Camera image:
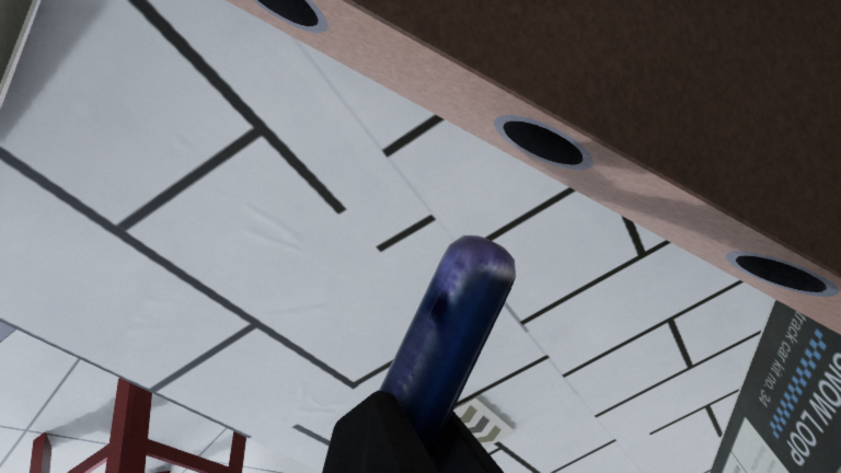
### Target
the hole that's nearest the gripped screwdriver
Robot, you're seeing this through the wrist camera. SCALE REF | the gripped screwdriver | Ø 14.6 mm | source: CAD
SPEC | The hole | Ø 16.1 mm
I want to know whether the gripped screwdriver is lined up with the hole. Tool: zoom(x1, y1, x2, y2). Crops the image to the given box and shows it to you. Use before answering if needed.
zoom(290, 80, 680, 470)
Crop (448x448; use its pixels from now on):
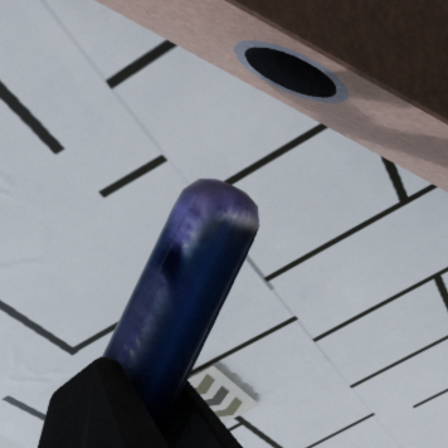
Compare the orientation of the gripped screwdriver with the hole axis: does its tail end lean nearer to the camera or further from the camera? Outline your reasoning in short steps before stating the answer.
Leading end at [231, 186]
30 mm back along its center line: [154, 347]
If it were straight, that would be at [151, 348]
The difference has a component of 1.8 px further from the camera
At about 0.83 px/mm, that's 1.8 / 0.83 = 2.2 mm
Its tail end leans asin(2.2 / 30) = 4° that way, so its leading end points nearer to the camera
So: Further
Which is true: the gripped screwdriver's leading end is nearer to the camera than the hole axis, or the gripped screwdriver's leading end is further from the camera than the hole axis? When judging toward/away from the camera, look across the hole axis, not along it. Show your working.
Leading end at [231, 186], hole at [289, 73]
Gap along the axis ≈ 20.0 mm
Pushed straight in, it lands at [282, 81]
Its miss has a component of 11.1 px further from the camera
Scale that way ≈ 1.92 px/mm
Offset = 11.1 / 1.92 = 5.8 mm
So: Further
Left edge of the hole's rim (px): [244, 52]
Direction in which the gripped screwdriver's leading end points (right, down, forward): [0.43, -0.90, 0.02]
